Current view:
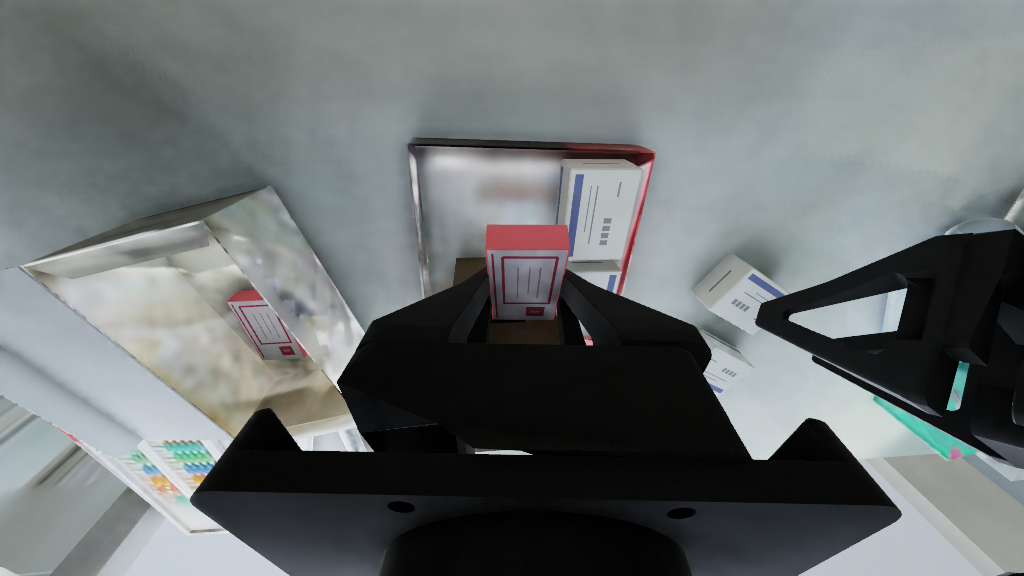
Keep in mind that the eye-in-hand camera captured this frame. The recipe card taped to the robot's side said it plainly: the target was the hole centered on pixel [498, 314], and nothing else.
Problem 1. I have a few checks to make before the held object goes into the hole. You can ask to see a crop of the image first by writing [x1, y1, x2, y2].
[390, 130, 610, 350]
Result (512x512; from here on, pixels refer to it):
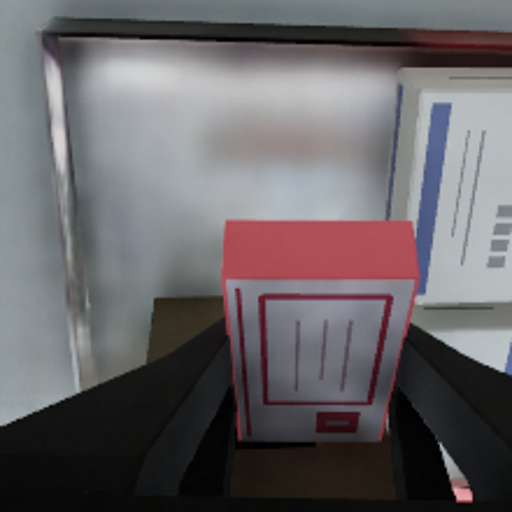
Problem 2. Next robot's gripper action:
Swing the held object's tail end 24° away from the viewer, pivoting on its leading end. Twist it 5° anticlockwise, as seen from its tail end. Move the held object 12.4 mm to the left. Then slide it straight in.
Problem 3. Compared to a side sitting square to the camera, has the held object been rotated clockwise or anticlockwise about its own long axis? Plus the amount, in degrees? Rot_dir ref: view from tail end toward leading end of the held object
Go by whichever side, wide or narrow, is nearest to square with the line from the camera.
4° anticlockwise
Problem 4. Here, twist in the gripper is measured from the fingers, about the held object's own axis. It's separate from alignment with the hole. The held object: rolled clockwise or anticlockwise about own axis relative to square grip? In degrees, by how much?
1° anticlockwise
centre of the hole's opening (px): (251, 430)
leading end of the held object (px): (309, 416)
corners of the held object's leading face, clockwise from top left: (240, 392), (377, 393), (381, 441), (238, 441)
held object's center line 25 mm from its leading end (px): (313, 350)
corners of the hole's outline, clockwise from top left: (181, 415), (317, 410), (325, 446), (179, 452)
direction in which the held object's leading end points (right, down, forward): [0.00, 0.55, 0.84]
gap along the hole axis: 4.4 mm
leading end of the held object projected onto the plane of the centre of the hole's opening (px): (308, 432)
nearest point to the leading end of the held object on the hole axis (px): (251, 414)
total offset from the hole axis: 12.4 mm
